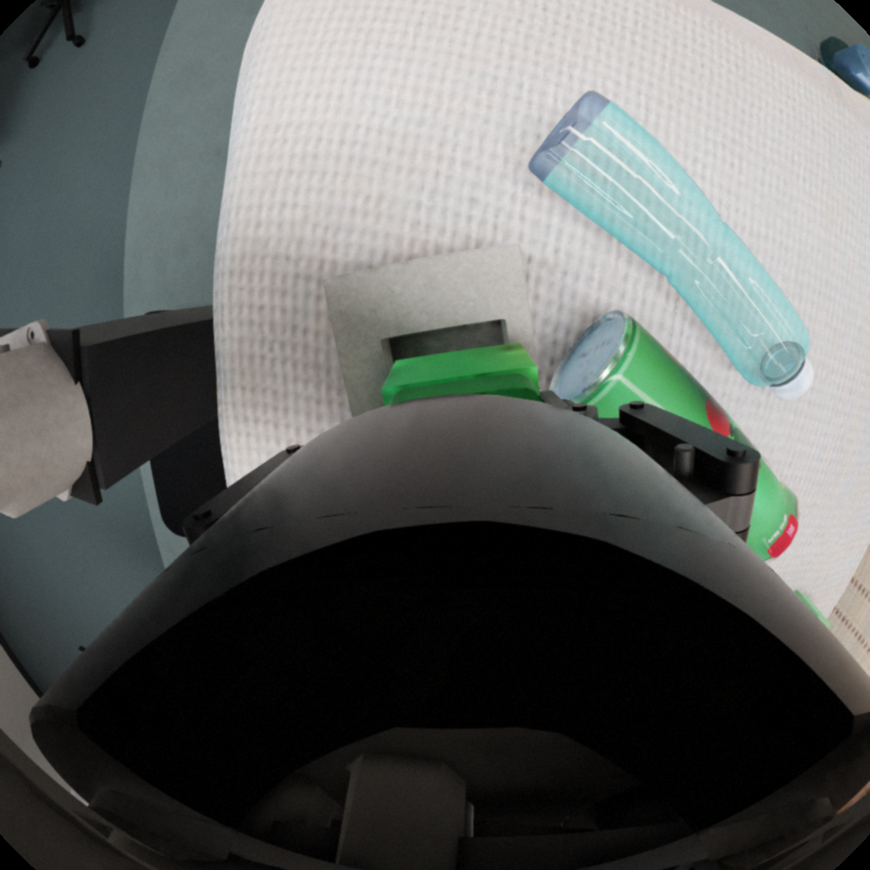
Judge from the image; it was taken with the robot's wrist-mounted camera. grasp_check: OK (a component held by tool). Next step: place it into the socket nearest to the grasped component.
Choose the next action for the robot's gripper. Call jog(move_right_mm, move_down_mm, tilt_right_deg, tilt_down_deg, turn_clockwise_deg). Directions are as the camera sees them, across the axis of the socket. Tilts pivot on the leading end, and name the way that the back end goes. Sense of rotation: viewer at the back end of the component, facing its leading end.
jog(-7.1, -9.5, 0, -6, -1)
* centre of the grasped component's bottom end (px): [466, 409]
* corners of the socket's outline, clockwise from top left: [380, 339], [505, 318], [520, 437], [404, 454]
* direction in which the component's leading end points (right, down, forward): [0.04, -0.44, 0.90]
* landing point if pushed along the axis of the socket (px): [466, 407]
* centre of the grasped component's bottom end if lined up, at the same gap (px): [452, 391]
